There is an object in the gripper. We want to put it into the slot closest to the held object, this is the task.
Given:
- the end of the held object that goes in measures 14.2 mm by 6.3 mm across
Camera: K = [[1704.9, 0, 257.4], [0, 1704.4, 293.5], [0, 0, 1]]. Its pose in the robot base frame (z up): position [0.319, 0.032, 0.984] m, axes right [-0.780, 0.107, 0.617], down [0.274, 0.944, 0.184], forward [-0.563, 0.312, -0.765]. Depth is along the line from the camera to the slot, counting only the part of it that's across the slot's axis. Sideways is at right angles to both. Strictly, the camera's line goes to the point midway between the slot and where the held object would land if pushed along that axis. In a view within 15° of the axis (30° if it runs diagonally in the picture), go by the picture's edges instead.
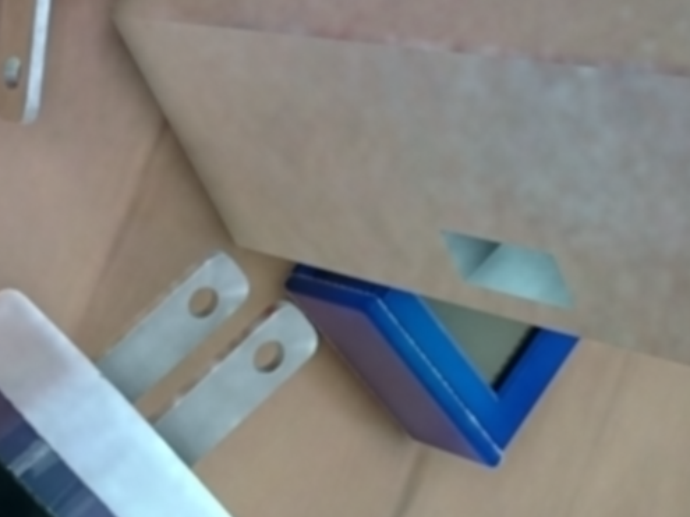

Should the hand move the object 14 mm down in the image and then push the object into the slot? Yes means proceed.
No. Swing the object's rear end 16° towards the camera, pivoting on its leading end. Turn it 3° counterclockwise, as seen from its rear end. Then make that move, and push it straight in.

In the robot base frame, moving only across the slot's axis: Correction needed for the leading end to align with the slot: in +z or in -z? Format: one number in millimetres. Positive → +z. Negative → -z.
+8

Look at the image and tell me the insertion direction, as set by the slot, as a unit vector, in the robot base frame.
[-0.91, -0.41, 0.00]

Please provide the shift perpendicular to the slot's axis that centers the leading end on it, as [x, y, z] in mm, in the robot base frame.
[-4.6, 10.4, 8.2]
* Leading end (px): (269, 291)
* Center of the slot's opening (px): (506, 268)
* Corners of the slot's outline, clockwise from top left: (439, 228), (552, 254), (576, 310), (464, 282)
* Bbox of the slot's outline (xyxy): [439, 228, 576, 310]
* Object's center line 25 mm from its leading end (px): (65, 479)
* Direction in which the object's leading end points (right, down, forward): [0.73, -0.67, 0.12]
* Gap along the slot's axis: 19 mm
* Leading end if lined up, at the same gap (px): (376, 401)
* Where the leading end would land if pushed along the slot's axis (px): (403, 163)
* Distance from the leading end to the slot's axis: 14 mm
